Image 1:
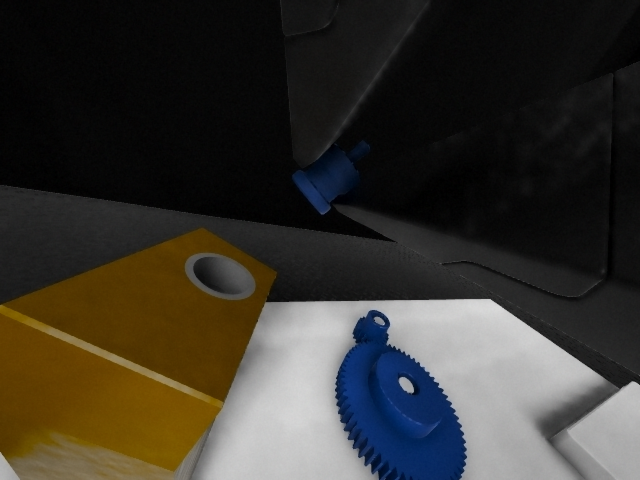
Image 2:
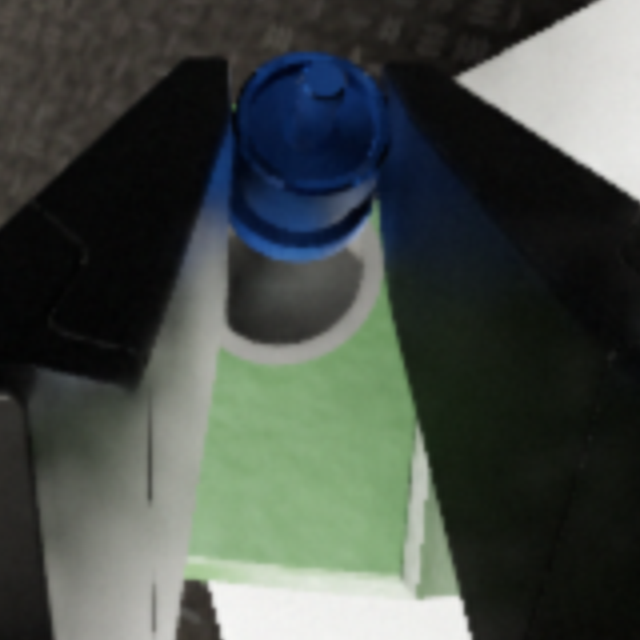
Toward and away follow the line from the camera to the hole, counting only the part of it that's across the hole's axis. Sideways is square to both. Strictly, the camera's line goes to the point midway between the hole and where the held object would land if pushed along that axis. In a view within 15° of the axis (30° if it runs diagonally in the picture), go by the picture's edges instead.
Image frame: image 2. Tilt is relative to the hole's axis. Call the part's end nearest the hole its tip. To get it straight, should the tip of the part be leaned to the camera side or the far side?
Lean it 8° to the camera side.

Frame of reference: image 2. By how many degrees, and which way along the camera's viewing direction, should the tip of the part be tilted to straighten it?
8° toward the camera

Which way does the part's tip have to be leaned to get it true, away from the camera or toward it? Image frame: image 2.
Toward

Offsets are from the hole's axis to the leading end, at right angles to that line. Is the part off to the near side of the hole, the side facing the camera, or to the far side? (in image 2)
near

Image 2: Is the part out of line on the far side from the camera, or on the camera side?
On the camera side, 11 mm.

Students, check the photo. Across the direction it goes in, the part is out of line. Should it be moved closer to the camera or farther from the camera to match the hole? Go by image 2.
Farther

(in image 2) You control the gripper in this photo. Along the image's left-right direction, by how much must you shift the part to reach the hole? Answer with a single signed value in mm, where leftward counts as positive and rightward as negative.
+5 mm

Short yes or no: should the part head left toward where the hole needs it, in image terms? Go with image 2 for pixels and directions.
Yes

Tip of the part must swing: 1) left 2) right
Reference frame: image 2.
2

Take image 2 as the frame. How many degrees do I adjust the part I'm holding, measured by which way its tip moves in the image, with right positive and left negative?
13°

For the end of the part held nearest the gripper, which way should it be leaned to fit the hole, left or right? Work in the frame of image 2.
left
